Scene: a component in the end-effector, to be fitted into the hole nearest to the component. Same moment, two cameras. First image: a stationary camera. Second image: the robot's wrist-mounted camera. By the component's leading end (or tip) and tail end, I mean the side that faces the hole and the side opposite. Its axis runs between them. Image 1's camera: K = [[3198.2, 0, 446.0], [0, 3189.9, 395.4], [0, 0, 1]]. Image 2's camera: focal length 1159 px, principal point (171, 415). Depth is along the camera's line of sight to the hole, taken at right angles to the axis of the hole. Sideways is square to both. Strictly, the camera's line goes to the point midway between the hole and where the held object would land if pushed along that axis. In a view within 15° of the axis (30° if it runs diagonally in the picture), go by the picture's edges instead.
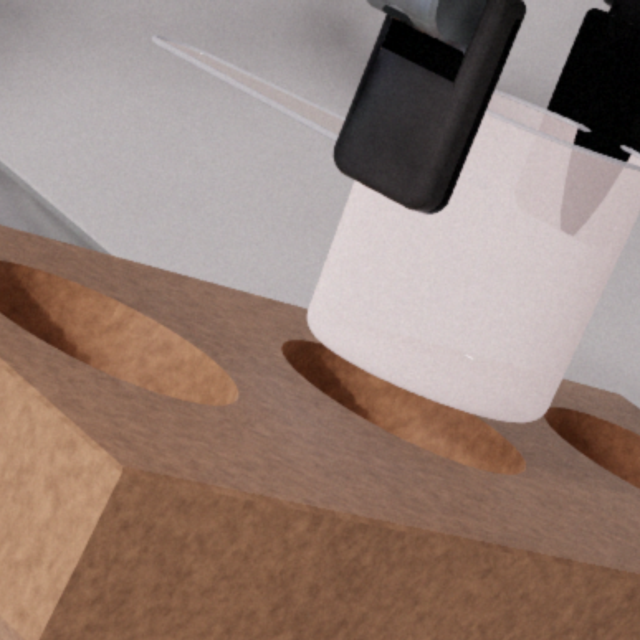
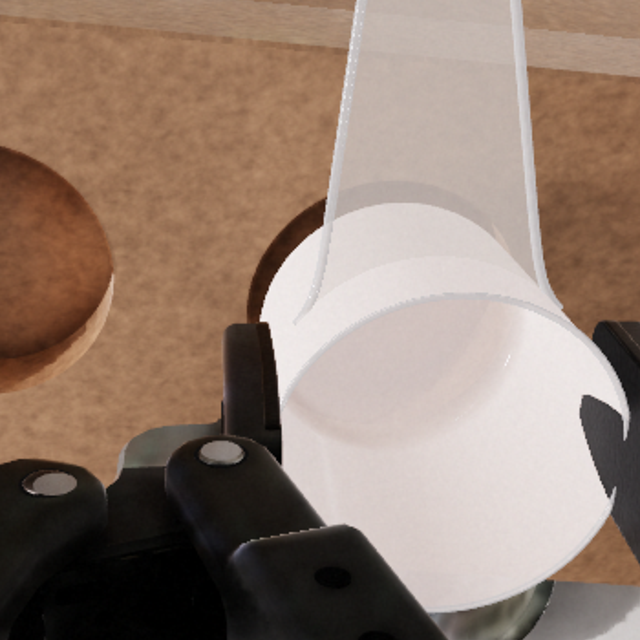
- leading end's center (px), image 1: (421, 375)
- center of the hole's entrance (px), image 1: (404, 406)
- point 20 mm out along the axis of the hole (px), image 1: (457, 303)
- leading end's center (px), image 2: (389, 325)
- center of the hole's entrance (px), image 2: (381, 309)
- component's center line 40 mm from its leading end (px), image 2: (434, 436)
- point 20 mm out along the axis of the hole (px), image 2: (402, 366)
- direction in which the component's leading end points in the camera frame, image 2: [0.01, -0.45, 0.89]
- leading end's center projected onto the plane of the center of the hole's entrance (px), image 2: (383, 309)
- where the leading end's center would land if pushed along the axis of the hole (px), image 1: (405, 406)
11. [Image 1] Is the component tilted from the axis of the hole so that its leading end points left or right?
right
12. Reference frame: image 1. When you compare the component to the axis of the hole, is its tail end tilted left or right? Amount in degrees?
left, 5°
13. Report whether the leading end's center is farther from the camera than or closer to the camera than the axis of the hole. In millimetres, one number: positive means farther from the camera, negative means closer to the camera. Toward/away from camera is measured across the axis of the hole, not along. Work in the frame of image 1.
0.3
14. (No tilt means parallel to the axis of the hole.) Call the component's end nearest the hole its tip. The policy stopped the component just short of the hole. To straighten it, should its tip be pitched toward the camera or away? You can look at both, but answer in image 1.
Its tip should be pitched away from the camera.
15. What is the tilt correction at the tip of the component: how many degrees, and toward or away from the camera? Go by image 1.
2° away from the camera
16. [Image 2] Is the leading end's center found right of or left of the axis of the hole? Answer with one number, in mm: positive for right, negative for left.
0.3
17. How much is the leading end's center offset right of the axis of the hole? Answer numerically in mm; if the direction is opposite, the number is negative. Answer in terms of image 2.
0.3
